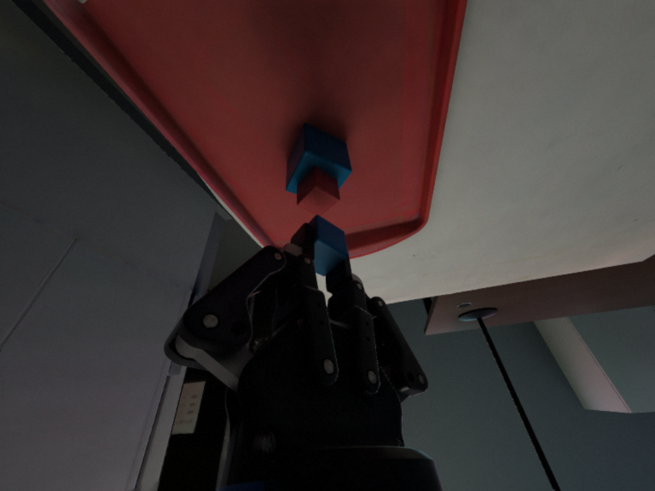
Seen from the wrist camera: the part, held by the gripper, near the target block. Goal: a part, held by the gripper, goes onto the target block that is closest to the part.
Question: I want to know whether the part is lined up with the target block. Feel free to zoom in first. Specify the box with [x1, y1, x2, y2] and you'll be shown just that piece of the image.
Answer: [250, 150, 400, 300]
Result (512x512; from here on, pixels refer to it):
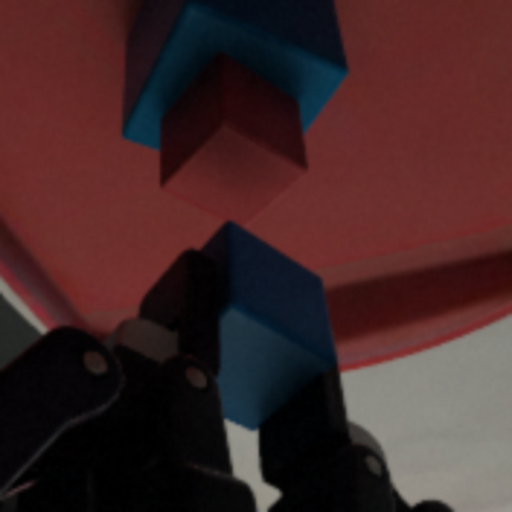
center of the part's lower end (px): (239, 286)
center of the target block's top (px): (233, 181)
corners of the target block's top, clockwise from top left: (223, 120), (311, 172), (242, 232), (157, 190)
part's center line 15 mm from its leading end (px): (241, 328)
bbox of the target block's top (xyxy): [157, 120, 311, 232]
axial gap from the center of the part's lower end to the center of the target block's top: 35 mm
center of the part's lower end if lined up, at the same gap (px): (240, 285)
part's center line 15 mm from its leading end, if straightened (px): (242, 338)
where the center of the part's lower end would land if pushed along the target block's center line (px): (232, 182)
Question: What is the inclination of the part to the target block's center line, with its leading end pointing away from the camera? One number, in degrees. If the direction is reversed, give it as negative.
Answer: 13
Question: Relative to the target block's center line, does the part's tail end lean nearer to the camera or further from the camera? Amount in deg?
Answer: 13° nearer
